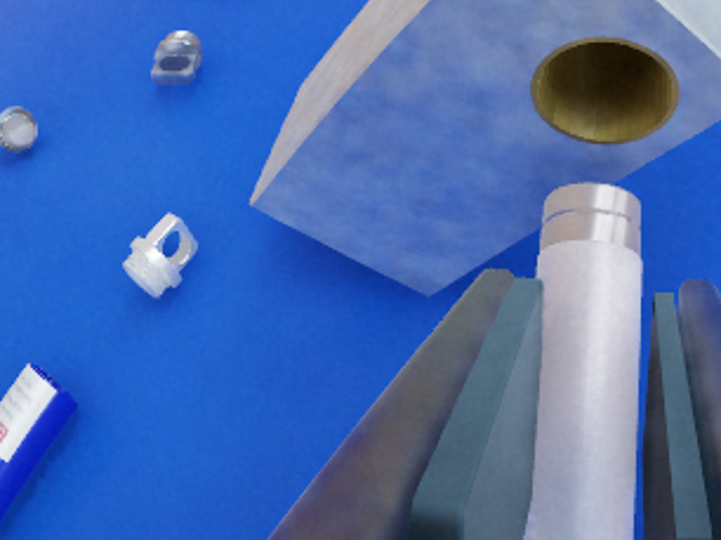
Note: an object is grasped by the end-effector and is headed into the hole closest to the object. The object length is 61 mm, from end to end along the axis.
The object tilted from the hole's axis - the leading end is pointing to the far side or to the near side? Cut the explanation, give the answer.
Near side
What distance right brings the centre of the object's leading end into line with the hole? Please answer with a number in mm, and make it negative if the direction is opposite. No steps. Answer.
0.1
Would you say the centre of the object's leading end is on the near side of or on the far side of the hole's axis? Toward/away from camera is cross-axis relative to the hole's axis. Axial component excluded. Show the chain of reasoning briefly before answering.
Leading end at (593,195), hole at (604,94)
Gap along the axis ≈ 7.5 mm
Pushed straight in, it lands at (597,151)
Its miss has a component of 57.6 px to the far side
Scale that way ≈ 5.6 px/mm
Offset = 57.6 / 5.6 = 10.3 mm
Answer: Far side
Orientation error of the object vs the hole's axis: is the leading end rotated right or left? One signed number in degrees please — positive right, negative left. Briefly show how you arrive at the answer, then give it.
Leading end at (593,195)
30 mm back along its center line: (574,438)
If it were straight, that would be at (569,421)
The difference has a component of 6.8 px right
At about 9.3 px/mm, that's 6.8 / 9.3 = 0.7 mm
Its rear end leans asin(0.7 / 30) = 1° that way, so its leading end points left
Answer: -1
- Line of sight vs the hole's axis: 43 deg
